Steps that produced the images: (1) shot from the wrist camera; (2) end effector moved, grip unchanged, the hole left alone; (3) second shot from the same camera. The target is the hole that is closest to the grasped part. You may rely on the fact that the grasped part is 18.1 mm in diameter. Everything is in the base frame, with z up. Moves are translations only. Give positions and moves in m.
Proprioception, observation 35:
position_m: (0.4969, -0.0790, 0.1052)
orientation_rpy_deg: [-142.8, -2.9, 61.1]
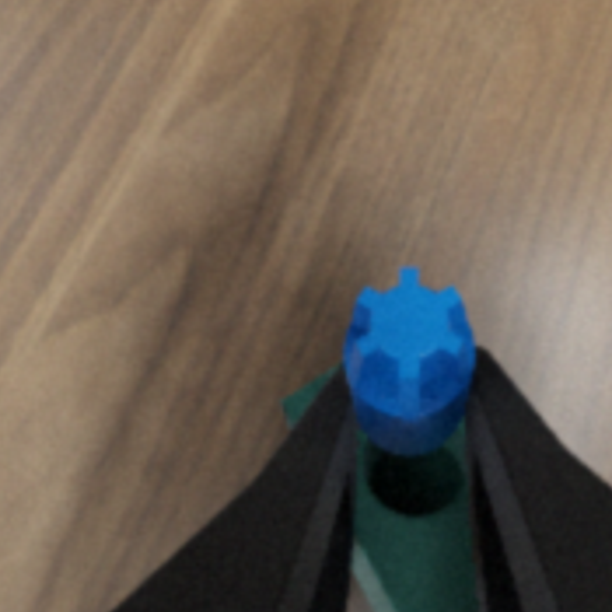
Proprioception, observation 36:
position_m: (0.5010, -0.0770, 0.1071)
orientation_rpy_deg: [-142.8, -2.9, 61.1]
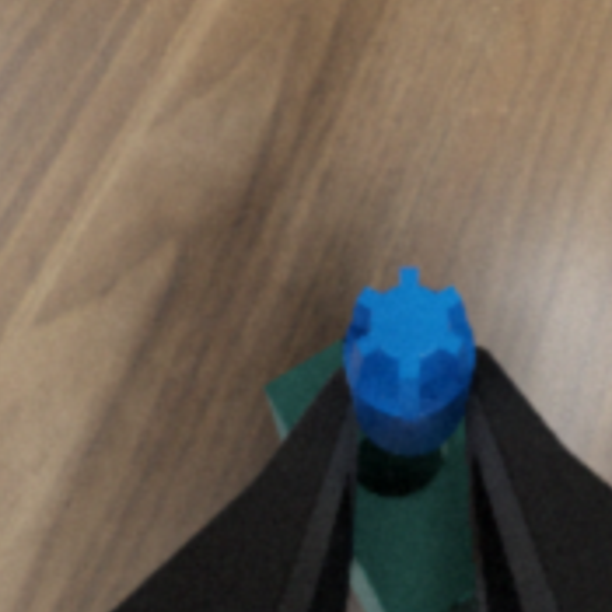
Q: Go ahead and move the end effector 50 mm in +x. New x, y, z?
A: (0.5510, -0.0770, 0.1071)
